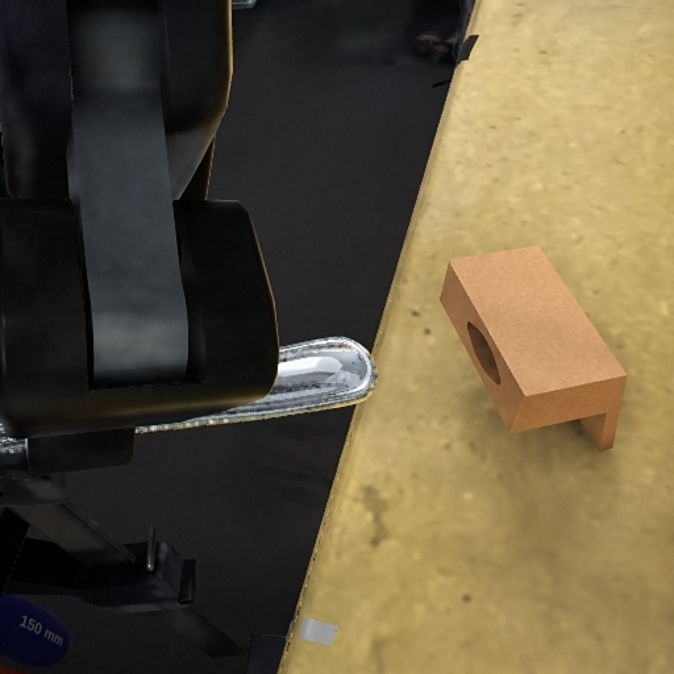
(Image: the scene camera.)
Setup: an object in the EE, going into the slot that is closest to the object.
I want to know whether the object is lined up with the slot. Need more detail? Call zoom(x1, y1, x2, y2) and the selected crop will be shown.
zoom(250, 170, 620, 540)
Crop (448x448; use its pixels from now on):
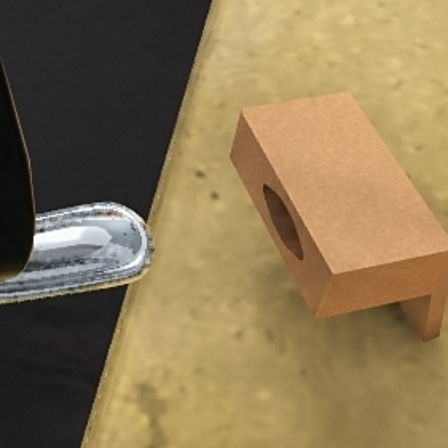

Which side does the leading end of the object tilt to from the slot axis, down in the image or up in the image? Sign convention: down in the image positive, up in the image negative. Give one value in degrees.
0

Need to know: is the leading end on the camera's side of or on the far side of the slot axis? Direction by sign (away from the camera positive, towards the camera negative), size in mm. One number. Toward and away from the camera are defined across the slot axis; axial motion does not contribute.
-6.5
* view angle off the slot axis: 66°
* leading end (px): (151,234)
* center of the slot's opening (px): (282,221)
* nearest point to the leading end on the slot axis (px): (145,247)

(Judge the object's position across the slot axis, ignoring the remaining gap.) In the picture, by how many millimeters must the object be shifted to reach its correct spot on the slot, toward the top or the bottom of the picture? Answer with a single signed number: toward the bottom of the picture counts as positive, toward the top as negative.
+2.4 mm
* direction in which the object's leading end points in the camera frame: [0.95, -0.17, 0.25]
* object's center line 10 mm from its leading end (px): (105,243)
